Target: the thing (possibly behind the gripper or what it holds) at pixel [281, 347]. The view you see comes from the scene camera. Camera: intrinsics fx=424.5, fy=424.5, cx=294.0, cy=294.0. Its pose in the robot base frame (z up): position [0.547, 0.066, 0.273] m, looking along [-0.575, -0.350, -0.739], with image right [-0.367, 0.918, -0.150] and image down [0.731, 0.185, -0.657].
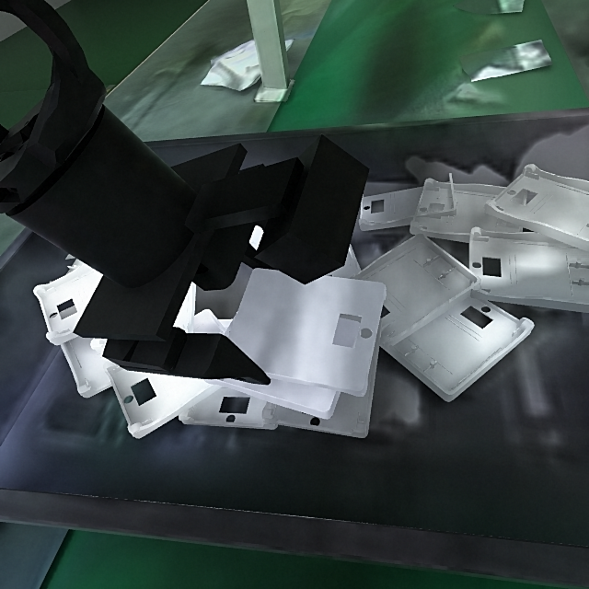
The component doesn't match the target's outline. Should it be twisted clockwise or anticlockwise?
clockwise

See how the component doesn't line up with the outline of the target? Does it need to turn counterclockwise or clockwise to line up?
clockwise

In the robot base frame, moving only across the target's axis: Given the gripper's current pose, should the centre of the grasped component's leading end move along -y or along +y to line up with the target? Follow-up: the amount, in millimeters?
-y, 16.6 mm

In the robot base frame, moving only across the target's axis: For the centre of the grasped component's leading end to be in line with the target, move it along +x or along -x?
+x

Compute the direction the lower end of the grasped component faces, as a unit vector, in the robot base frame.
[-0.23, 0.02, -0.97]

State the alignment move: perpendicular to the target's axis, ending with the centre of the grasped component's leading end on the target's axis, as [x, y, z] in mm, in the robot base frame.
[6.3, -16.6, 0.0]

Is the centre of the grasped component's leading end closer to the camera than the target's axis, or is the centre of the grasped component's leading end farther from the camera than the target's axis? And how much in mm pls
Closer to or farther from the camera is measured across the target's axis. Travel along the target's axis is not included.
Closer, 4.0 mm

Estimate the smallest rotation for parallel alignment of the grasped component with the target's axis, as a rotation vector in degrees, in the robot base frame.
[-1, -13, 0]

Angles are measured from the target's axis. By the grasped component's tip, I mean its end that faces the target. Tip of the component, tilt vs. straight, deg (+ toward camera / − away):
-10.4°

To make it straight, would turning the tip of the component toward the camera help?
Yes

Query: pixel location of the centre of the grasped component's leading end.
(305, 329)

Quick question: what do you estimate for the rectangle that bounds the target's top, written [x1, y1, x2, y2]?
[198, 296, 362, 414]

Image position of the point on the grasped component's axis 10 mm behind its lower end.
(301, 322)

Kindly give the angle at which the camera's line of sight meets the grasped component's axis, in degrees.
27.5°

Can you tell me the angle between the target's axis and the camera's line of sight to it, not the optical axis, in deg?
35.8°

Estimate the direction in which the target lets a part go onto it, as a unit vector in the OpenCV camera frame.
[0.15, 0.66, 0.74]

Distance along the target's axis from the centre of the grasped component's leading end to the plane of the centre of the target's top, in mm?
17.4 mm

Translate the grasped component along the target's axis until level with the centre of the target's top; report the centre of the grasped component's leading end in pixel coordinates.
(309, 345)
